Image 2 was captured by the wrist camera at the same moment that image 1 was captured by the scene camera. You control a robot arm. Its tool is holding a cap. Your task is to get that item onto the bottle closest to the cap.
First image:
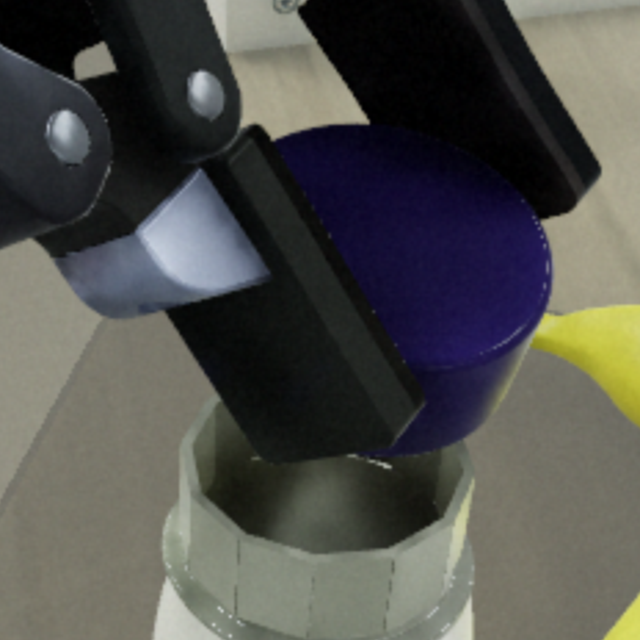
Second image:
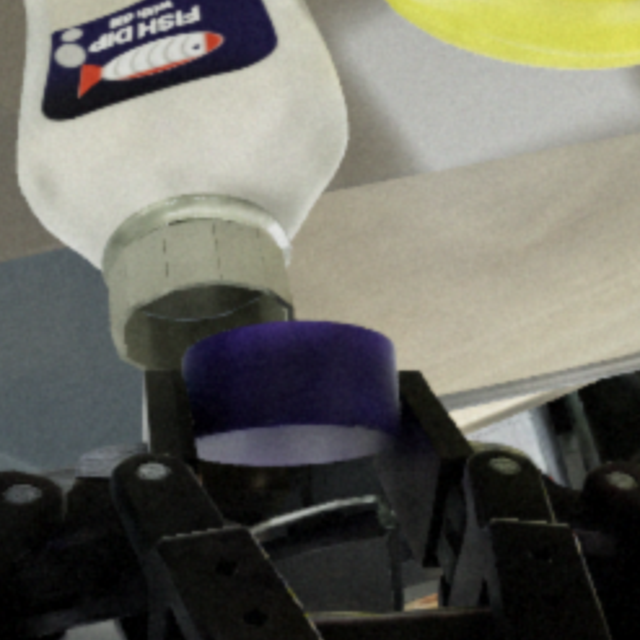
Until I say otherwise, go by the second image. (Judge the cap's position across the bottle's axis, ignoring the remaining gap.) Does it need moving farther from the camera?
Yes.

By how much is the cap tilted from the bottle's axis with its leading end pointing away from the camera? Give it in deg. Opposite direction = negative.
-13.4

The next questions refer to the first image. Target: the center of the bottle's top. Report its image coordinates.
(326, 457)

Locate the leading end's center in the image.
(349, 329)

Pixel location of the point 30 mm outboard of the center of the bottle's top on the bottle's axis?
(343, 265)

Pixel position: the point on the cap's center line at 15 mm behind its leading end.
(382, 250)

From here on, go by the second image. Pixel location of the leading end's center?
(287, 354)

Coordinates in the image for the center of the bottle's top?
(205, 334)

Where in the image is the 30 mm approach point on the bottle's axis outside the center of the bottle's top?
(222, 476)

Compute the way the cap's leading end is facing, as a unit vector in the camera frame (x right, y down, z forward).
[0.01, -0.94, 0.33]

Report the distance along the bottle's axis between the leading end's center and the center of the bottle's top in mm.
8.7 mm

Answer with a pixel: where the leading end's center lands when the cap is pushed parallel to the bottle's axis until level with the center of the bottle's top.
(280, 316)

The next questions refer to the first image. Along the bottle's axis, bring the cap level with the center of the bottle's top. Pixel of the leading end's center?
(344, 380)

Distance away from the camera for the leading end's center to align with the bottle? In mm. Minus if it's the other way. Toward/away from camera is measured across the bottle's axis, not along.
-15.1
